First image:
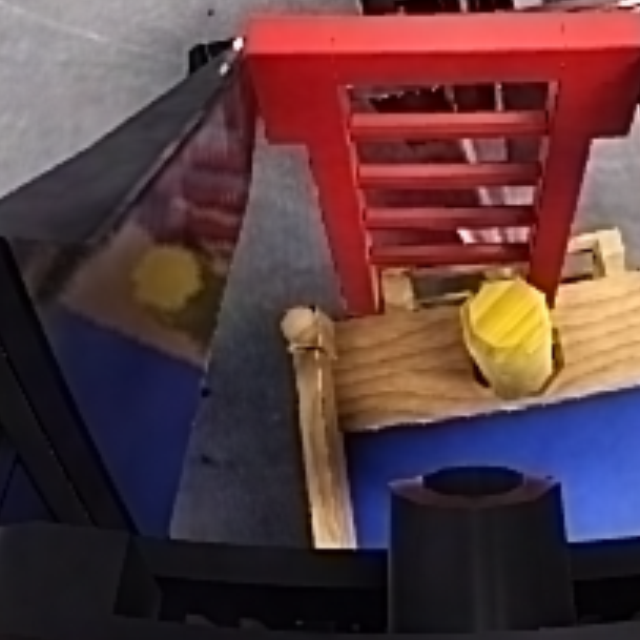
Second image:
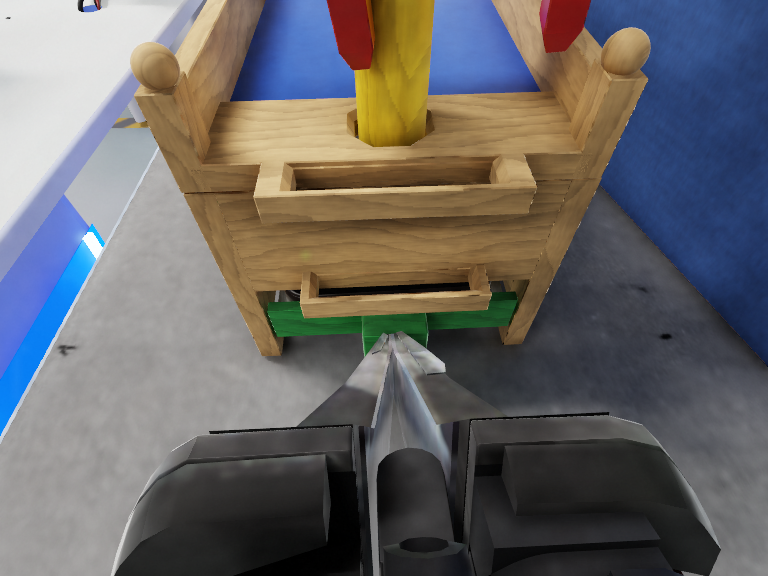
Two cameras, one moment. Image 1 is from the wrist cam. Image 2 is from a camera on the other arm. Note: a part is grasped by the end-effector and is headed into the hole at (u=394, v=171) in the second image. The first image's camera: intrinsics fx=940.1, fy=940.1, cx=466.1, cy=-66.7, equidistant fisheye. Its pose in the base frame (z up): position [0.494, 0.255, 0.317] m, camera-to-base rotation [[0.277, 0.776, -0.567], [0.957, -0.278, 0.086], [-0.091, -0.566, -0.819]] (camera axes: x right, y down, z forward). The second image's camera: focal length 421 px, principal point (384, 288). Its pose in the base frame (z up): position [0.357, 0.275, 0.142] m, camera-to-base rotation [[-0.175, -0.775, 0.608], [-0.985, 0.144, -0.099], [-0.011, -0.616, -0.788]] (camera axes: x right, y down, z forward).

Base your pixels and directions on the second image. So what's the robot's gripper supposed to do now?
Swing the part's top 6° right and 10° away from the camera, pivoting on its bottom. Twist it 6° counterclockwise, as seen from its top. Move the part 11.4 mm left and 12.1 mm toward the camera. Then push it straight in.
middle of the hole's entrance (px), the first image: (503, 276)
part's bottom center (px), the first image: (449, 307)
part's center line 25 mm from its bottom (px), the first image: (449, 262)
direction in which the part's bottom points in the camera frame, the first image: [-0.01, 0.71, 0.71]
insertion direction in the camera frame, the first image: [0.09, 0.57, 0.82]
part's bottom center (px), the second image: (455, 56)
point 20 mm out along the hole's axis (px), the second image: (395, 83)
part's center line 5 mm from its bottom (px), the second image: (455, 32)
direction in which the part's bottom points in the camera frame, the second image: [0.13, 0.47, 0.87]
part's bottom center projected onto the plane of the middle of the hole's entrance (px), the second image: (445, 143)
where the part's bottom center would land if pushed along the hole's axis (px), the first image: (458, 323)
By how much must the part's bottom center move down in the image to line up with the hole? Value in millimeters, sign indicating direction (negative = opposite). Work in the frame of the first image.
-12.2
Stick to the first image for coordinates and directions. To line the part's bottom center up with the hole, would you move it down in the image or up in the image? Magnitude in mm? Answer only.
12.2 mm up
